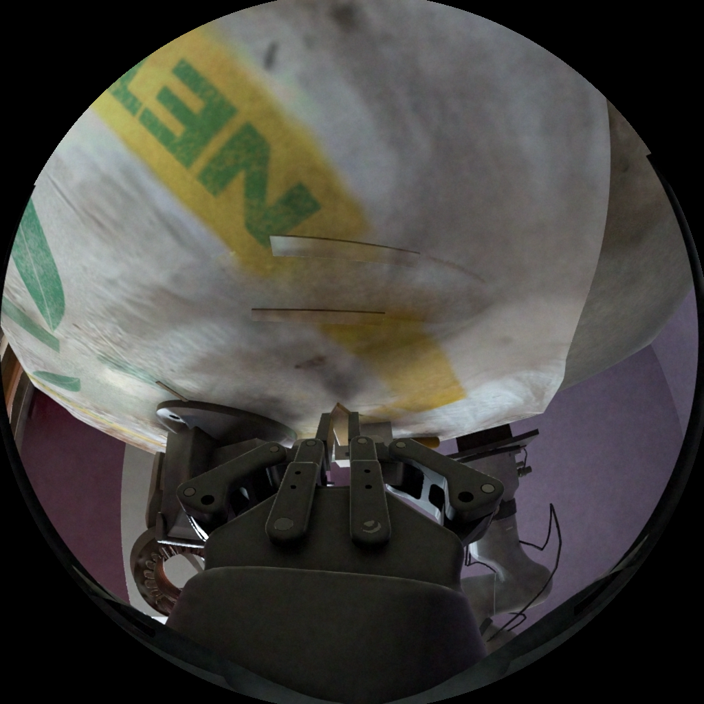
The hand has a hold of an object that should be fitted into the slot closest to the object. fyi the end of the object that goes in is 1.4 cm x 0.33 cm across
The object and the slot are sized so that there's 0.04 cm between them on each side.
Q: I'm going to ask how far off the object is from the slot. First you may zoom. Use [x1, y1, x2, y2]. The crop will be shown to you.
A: [290, 400, 390, 500]
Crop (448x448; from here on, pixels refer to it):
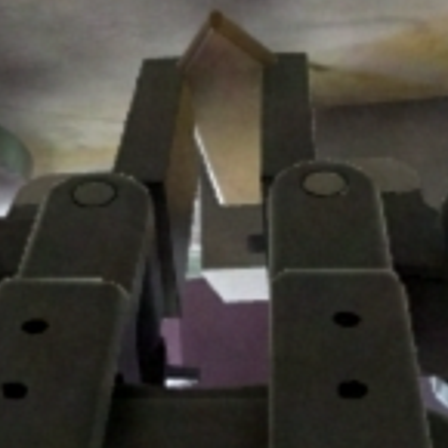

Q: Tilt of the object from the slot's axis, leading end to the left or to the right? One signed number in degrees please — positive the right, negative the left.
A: -1

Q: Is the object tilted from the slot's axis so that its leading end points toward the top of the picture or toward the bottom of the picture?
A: down

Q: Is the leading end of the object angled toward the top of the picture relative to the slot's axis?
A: no

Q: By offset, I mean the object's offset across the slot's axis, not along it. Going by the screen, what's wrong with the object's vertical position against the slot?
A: It's high
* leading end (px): [255, 197]
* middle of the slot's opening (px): [281, 241]
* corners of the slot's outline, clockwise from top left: [245, 234], [317, 230], [318, 249], [246, 253]
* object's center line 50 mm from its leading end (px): [231, 92]
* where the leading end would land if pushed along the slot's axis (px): [264, 221]
